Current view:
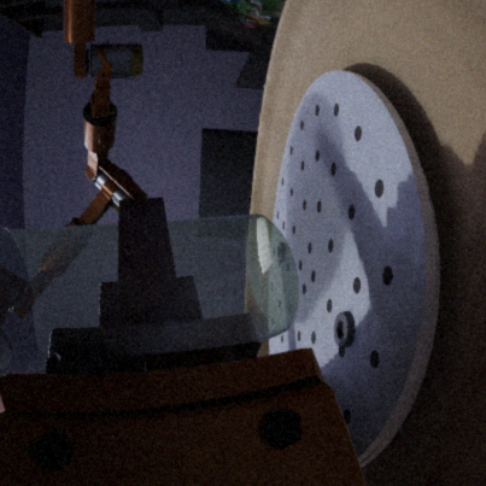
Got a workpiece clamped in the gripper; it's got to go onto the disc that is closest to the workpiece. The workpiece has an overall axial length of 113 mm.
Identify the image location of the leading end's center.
[269, 273]
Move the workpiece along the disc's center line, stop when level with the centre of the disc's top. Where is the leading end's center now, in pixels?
[300, 274]
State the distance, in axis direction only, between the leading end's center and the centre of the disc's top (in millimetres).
14.9
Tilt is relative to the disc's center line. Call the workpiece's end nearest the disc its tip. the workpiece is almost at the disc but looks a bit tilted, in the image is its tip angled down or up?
its tip is angled up.
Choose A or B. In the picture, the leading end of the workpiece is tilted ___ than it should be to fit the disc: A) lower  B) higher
B
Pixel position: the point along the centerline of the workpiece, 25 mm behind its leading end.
[217, 285]
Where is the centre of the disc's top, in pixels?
[306, 271]
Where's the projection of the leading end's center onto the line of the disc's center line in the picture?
[273, 270]
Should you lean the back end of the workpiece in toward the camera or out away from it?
away
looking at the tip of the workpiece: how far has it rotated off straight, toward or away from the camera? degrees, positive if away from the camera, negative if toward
+14°
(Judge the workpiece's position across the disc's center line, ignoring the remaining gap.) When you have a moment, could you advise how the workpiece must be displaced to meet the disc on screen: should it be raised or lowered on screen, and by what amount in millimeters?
Raised, 1.2 mm
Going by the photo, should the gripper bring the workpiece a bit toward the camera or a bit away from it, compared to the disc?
A bit toward the camera, 9.3 mm.
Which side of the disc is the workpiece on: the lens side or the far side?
the far side
